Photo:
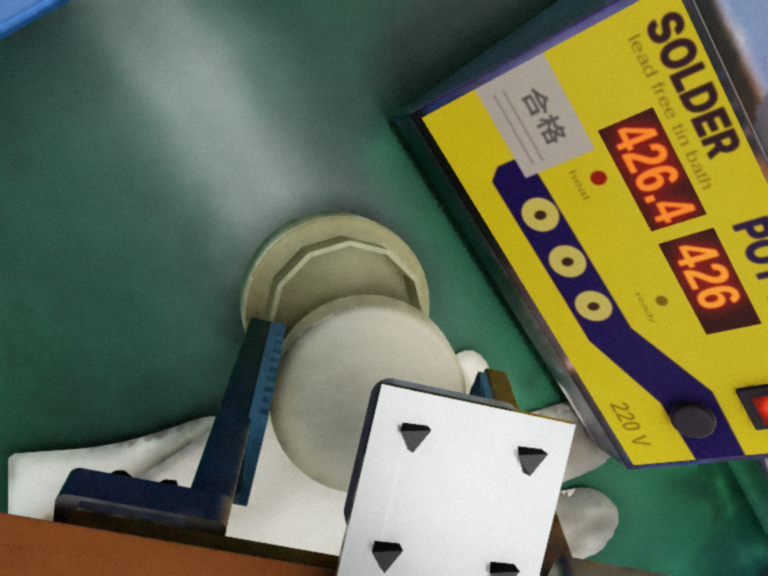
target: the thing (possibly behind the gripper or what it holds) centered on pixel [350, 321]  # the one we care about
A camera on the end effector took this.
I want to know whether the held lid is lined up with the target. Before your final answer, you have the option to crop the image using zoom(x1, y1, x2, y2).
zoom(80, 130, 520, 570)
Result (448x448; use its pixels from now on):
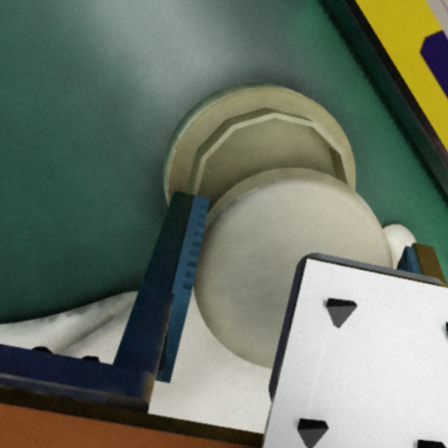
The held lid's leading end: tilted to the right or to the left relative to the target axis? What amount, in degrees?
8° right
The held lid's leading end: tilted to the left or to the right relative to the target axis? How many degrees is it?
8° right
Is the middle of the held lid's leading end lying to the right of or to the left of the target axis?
right
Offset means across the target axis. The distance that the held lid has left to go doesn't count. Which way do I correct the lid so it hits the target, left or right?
left
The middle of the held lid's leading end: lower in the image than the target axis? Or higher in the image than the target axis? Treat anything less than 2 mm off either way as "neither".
lower
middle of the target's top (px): [275, 195]
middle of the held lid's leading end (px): [290, 259]
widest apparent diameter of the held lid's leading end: 190 px
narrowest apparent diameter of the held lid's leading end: 180 px
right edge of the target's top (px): [353, 190]
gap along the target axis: 6.1 mm
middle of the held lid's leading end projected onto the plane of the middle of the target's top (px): [285, 253]
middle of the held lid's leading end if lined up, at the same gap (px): [279, 200]
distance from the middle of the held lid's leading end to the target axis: 17.2 mm
